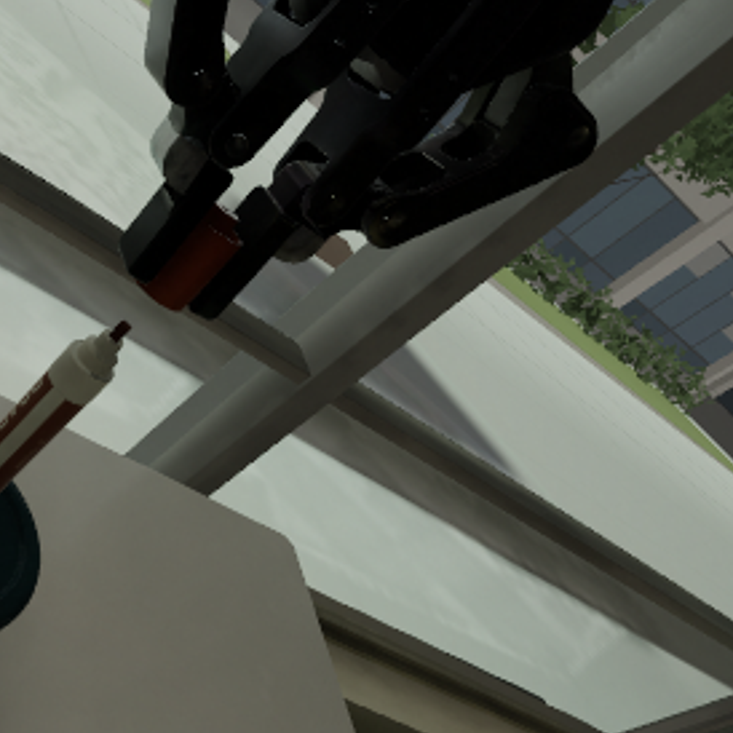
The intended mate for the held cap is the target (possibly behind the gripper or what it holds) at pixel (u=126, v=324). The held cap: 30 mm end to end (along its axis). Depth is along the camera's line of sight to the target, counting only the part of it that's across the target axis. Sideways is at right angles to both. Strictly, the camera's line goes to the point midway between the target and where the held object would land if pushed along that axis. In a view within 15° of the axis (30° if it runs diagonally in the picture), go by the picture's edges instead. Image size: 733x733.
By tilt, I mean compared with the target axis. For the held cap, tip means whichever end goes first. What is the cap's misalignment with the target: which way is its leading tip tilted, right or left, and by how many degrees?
Right, 3 degrees
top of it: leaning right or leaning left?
left
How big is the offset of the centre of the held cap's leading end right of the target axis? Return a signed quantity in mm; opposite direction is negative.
-0.2
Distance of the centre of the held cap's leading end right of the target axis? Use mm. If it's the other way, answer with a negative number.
-0.2
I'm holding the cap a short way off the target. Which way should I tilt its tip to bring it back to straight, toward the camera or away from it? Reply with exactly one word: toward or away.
away
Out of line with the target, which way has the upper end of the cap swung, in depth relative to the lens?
Away from the lens
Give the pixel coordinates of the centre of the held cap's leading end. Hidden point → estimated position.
(157, 291)
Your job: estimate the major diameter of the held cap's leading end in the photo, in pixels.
62 px
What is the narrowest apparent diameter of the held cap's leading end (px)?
18 px
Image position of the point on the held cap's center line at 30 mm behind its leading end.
(225, 210)
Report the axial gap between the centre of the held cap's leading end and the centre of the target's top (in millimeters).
14.5 mm
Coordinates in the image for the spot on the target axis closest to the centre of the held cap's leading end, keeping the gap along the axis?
(157, 291)
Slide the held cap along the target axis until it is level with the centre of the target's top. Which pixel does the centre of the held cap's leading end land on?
(126, 324)
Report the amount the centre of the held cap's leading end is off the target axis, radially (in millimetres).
0.2 mm
